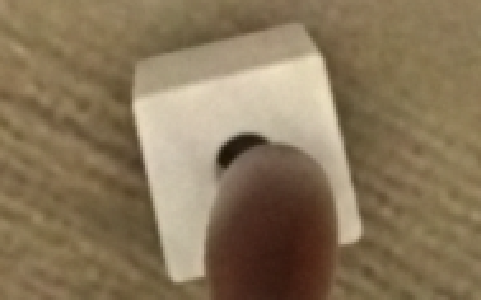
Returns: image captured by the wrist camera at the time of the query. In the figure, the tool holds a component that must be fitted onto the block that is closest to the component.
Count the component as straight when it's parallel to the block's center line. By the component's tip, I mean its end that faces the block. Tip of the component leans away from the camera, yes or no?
No
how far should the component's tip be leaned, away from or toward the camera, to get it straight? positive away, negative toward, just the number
+1.6°
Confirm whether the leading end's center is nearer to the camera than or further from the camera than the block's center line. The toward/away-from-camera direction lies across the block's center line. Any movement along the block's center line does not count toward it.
further
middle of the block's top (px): (248, 169)
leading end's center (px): (275, 199)
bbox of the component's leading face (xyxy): [216, 140, 333, 257]
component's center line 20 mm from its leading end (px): (275, 253)
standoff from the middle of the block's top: 3 mm
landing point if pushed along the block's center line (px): (273, 193)
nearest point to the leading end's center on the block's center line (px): (249, 175)
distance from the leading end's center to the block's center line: 5 mm
